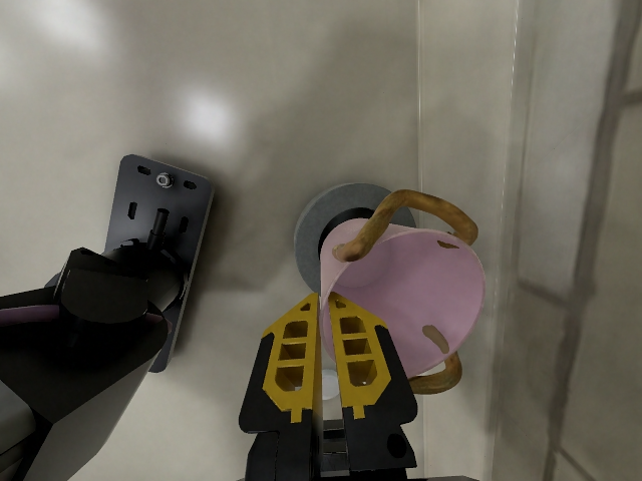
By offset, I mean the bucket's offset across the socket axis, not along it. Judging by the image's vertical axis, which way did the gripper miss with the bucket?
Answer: Down
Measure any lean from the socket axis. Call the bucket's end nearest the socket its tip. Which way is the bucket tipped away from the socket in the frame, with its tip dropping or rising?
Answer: rising
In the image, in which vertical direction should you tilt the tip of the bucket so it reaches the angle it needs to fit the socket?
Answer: Down
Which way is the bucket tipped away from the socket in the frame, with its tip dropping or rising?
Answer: rising
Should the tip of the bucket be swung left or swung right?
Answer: It should be swung right.
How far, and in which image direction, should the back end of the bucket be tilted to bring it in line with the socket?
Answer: 2° to the left
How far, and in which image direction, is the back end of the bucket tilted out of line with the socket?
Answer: 2° to the right
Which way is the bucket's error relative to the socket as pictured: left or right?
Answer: Left
